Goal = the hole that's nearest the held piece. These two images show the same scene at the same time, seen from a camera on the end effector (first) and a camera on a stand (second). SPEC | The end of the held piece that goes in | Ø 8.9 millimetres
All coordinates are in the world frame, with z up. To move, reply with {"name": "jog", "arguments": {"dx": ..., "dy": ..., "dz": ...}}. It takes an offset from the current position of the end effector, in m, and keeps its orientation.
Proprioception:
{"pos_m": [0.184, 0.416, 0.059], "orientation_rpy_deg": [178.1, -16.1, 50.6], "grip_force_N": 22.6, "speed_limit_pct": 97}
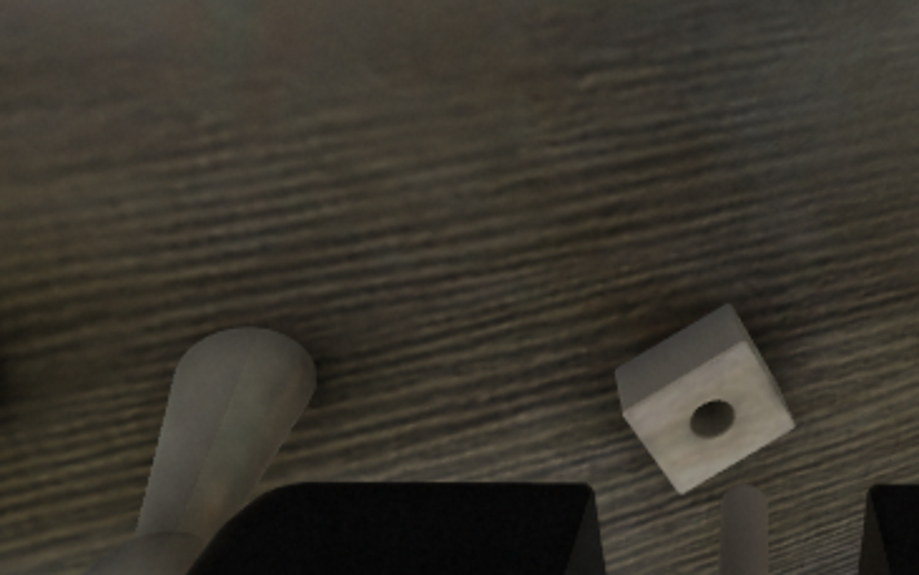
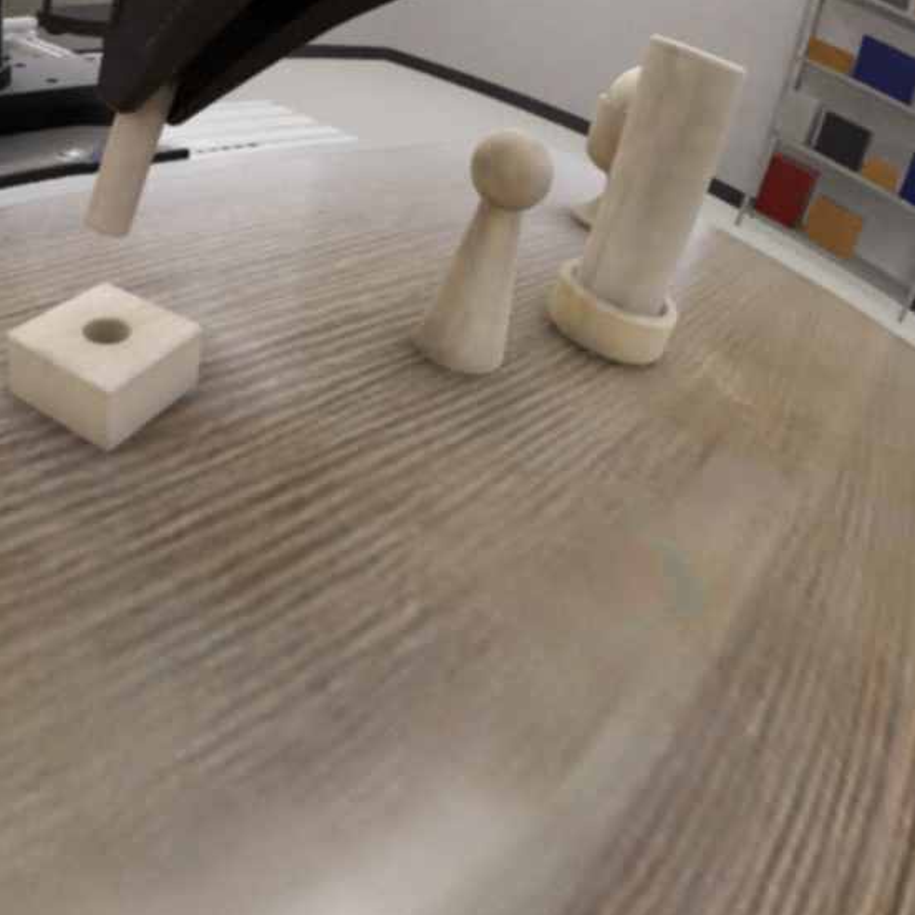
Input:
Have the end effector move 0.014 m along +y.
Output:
{"name": "jog", "arguments": {"dx": 0.000, "dy": 0.014, "dz": 0.000}}
